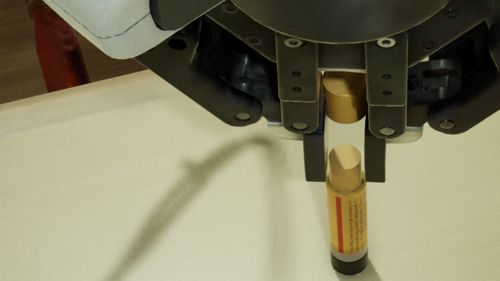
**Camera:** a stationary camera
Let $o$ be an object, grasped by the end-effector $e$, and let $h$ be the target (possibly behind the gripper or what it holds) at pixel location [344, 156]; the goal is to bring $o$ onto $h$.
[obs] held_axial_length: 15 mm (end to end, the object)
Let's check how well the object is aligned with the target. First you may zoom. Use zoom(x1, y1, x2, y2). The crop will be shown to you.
zoom(220, 50, 410, 240)
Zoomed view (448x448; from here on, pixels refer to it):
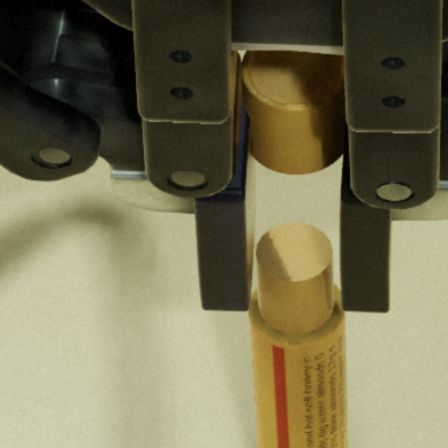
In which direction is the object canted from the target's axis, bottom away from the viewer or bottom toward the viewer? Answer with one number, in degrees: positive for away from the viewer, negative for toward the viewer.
+4
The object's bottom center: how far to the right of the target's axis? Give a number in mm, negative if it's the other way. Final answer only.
+1.2
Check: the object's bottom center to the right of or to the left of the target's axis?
right
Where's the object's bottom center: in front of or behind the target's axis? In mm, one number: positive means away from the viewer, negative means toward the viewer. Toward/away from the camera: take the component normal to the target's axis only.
-1.8
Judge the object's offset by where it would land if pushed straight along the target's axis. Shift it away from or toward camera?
Away
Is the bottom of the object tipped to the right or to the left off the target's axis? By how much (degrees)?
left, 1 degree
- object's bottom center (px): (296, 134)
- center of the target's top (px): (294, 251)
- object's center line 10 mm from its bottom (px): (296, 90)
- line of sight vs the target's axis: 39 degrees
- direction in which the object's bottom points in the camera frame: [0.07, 0.60, 0.80]
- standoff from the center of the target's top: 28.7 mm
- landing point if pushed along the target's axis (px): (302, 260)
